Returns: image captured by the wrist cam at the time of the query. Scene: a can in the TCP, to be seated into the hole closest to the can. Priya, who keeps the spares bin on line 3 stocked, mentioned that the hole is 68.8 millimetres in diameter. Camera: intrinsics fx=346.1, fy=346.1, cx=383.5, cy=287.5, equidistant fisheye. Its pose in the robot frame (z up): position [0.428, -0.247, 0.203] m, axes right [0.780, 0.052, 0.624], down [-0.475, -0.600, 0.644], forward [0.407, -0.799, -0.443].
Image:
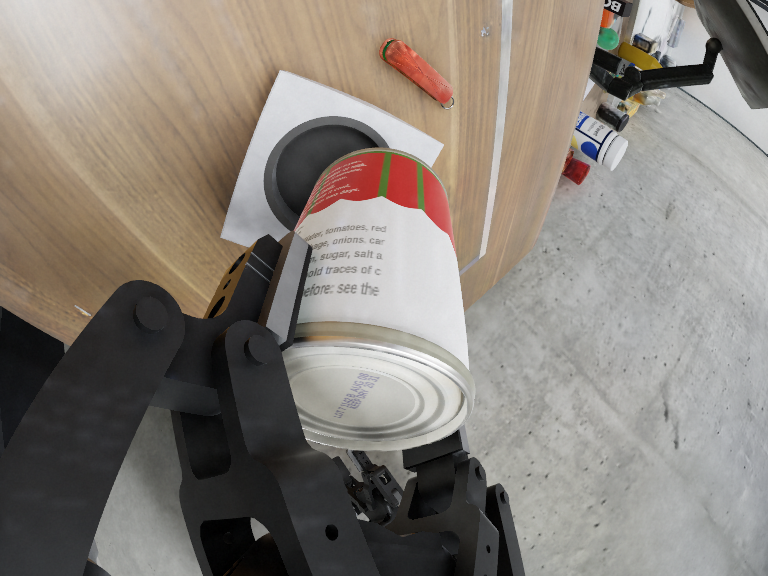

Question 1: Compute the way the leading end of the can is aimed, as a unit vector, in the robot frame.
[0.67, -0.15, -0.72]

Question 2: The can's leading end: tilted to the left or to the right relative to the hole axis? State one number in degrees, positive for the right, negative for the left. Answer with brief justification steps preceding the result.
Leading end at (379, 211)
50 mm back along its center line: (369, 282)
If it were straight, that would be at (398, 262)
The difference has a component of 31.7 px to the left
At about 2.77 px/mm, that's 31.7 / 2.77 = 11.4 mm
Its back end leans asin(11.4 / 50) = 13° that way, so its leading end points to the right
So: 13

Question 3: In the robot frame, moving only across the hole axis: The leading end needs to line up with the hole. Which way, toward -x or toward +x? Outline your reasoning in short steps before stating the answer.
Move to the right ≈ -22.2 mm, along [0.87, 0.14, 0.47]
Move away from the viewer ≈ -6.8 mm, along [-0.04, -0.93, 0.35]
x: -22.2 × 0.87 + -6.8 × -0.04 = -19.0 mm
So: -x

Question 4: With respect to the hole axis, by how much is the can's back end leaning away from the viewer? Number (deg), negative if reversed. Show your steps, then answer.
If it were straight, the can would be seen about 23° from end-on
It's seen about 32° from end-on
Its back end leans 32 - 23 = 9° away from the viewer, so its leading end points toward the viewer
So: 9

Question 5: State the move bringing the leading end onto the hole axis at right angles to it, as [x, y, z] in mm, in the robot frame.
[-19.1, 3.3, -12.8]

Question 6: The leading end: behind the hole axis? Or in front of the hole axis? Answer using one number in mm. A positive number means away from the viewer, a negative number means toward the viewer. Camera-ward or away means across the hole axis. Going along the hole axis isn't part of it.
6.8

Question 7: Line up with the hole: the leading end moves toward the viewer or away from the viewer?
toward
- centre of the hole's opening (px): (331, 182)
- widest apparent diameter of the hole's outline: 118 px
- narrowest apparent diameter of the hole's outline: 111 px
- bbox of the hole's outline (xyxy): [272, 125, 389, 235]
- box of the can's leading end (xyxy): [312, 147, 448, 264]
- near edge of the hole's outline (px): (318, 125)
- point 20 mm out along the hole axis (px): (331, 193)
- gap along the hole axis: 40.6 mm
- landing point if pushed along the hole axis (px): (370, 186)
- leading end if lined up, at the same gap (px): (331, 207)
